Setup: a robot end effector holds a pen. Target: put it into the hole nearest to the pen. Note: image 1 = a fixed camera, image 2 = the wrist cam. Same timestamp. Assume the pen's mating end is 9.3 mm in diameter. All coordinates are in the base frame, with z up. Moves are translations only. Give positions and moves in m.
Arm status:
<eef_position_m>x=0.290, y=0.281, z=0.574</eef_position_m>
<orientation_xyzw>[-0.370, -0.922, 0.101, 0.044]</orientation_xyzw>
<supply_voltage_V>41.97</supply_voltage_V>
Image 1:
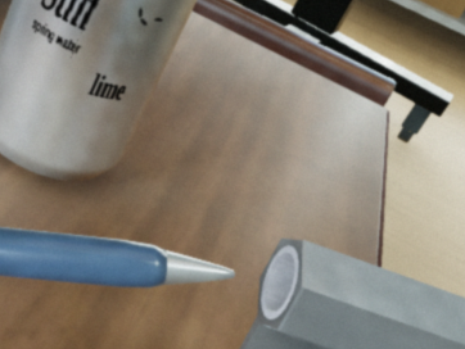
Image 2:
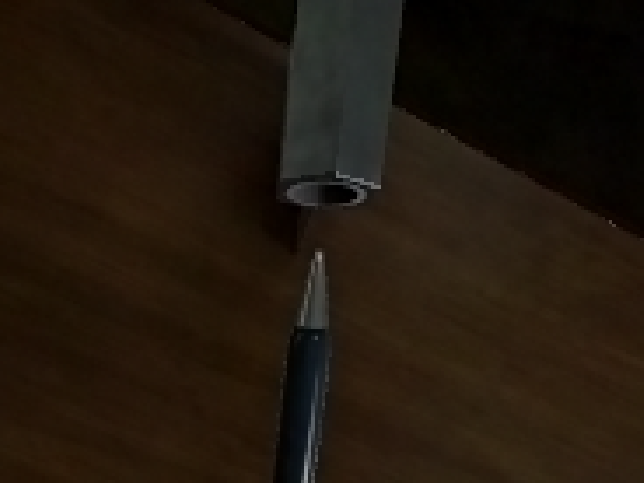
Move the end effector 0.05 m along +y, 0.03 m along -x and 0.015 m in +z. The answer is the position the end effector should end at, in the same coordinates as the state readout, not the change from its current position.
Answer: x=0.260, y=0.331, z=0.589
